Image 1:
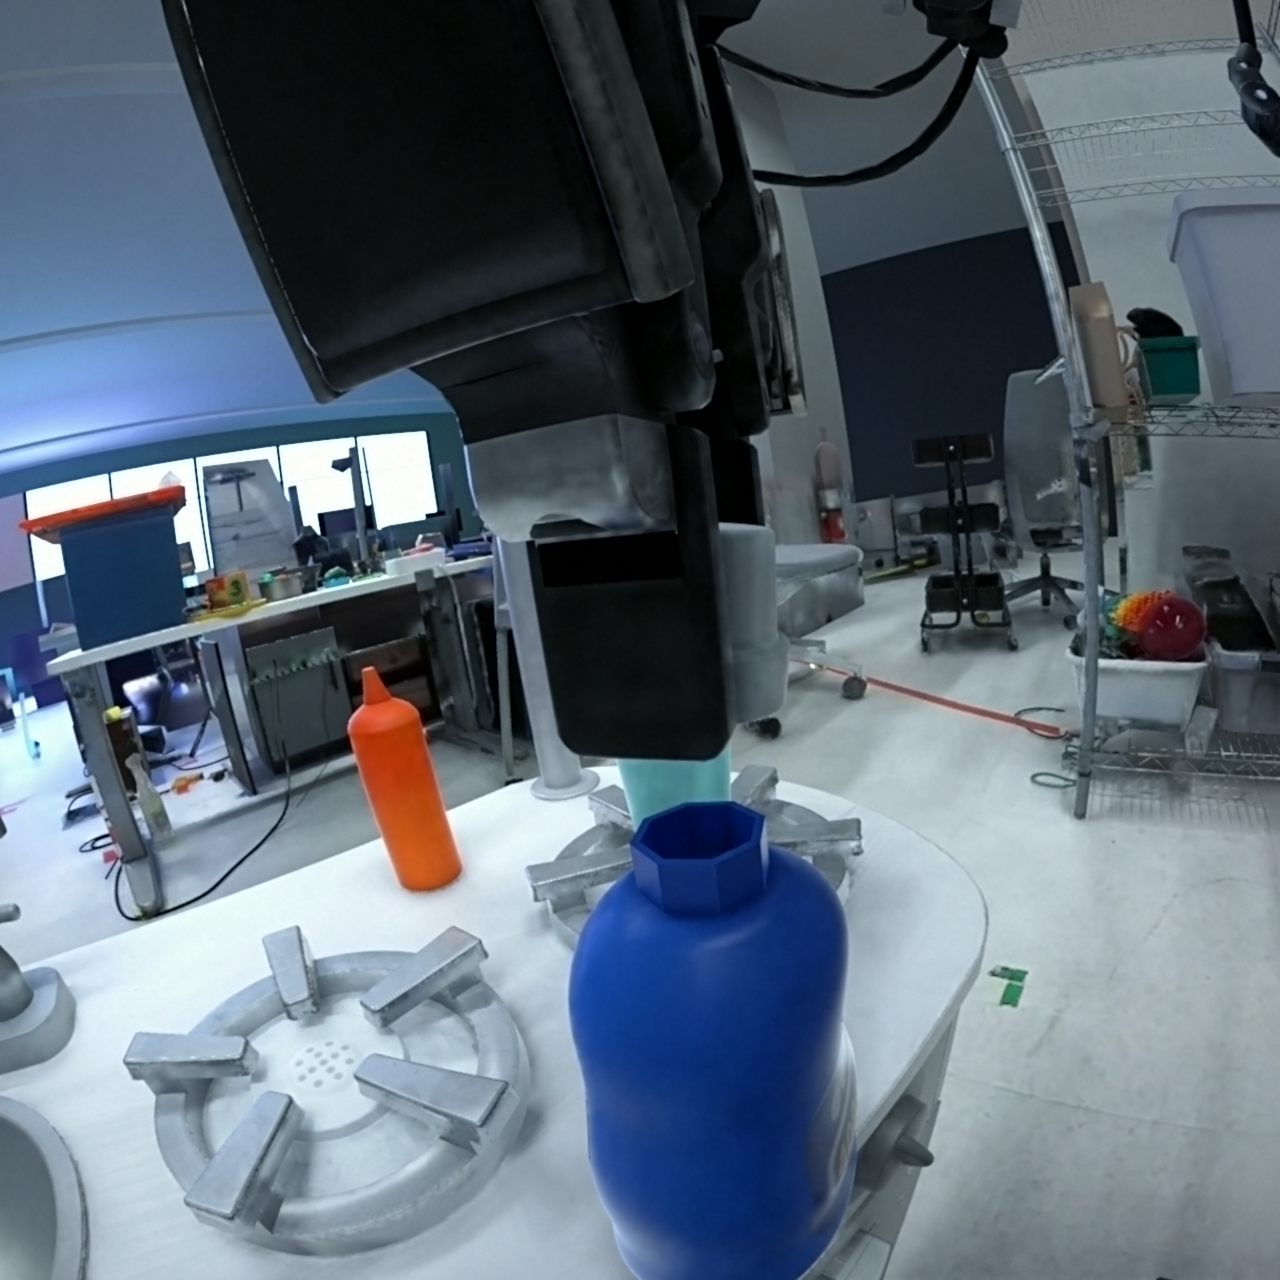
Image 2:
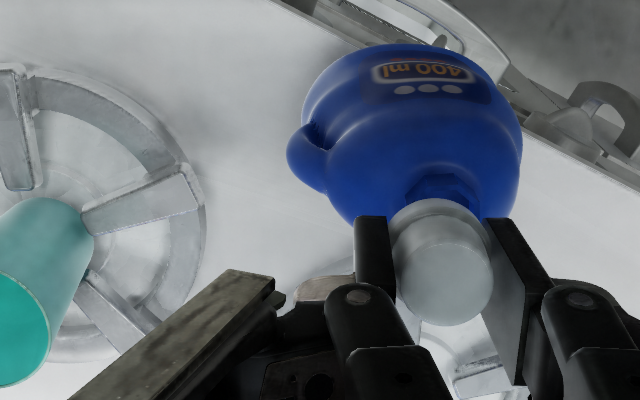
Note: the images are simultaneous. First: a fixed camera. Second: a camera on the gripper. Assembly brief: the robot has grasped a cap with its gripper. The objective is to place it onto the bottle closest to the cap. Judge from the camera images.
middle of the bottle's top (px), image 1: [698, 830]
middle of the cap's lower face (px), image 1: [696, 695]
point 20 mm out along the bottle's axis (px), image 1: [681, 697]
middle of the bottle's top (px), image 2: [444, 218]
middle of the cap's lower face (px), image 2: [433, 249]
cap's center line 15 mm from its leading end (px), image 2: [441, 270]
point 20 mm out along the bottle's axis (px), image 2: [456, 254]
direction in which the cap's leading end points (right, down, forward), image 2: [0.03, -0.23, 0.97]
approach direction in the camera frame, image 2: [0.01, -0.39, 0.92]
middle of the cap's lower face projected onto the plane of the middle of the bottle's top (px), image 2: [423, 217]
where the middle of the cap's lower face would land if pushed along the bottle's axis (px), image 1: [710, 812]

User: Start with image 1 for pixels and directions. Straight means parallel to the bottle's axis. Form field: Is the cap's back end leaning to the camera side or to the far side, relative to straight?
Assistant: The back end leans 1.5° to the camera side.

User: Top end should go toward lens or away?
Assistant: away

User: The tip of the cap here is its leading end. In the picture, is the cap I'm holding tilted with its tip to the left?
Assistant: Yes

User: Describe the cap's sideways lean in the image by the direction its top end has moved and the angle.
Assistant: Right, 9.4°

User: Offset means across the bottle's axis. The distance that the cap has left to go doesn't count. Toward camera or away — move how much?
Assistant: 4.9 mm toward the camera.

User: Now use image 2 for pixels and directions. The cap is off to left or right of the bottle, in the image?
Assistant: Left

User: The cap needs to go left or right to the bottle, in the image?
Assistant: Right
